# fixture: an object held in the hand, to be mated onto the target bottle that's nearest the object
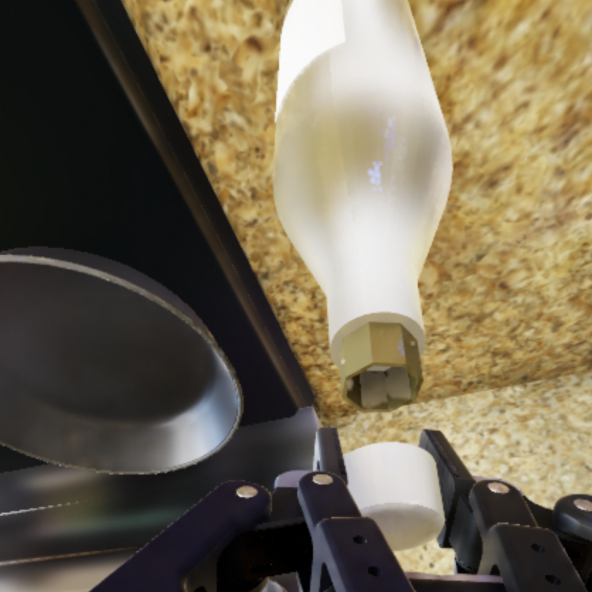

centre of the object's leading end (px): (384, 472)
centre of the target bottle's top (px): (381, 389)
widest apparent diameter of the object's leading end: 103 px
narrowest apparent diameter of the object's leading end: 56 px
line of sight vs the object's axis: 57°
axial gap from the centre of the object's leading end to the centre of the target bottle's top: 22.8 mm
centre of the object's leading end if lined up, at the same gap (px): (387, 451)

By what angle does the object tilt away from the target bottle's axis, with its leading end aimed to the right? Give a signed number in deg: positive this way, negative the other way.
-1

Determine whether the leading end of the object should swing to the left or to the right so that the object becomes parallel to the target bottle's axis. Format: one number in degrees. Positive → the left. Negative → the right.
-1

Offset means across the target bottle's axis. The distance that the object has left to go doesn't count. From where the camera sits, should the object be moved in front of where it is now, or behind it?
in front

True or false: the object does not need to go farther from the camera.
True

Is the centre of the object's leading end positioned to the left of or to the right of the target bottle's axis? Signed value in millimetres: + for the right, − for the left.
-1.7

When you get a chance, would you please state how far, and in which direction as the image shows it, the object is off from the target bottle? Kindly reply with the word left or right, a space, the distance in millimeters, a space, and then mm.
left 1.7 mm
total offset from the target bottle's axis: 12.3 mm
